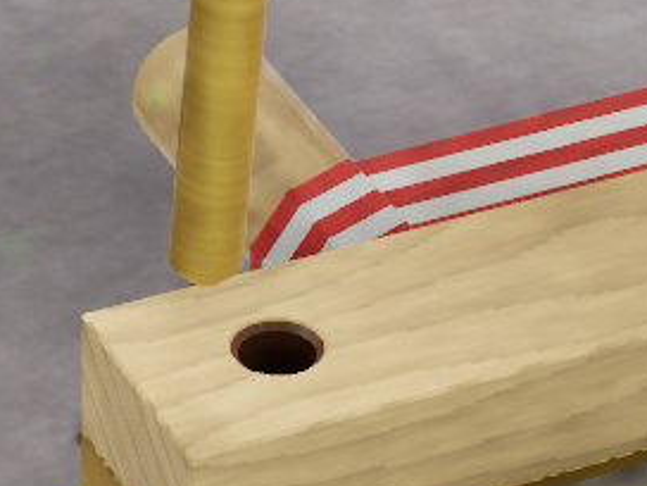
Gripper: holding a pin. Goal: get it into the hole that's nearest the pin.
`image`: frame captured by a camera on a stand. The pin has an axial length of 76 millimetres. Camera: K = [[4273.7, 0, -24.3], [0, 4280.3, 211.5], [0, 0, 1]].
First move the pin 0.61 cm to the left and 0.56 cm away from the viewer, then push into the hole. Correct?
Not yet. That move goes the wrong way. Tilt the pin's back end 4 deg to the left and 4 deg toward the viewer, pivoting on its leading end. Move the pin 0.61 cm to the right and 0.56 cm away from the viewer. Then push it straight in.
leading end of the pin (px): (204, 276)
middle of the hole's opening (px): (277, 346)
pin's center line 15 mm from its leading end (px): (218, 112)
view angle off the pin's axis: 59 deg
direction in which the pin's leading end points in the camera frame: [-0.05, 0.86, 0.51]
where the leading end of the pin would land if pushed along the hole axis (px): (202, 385)
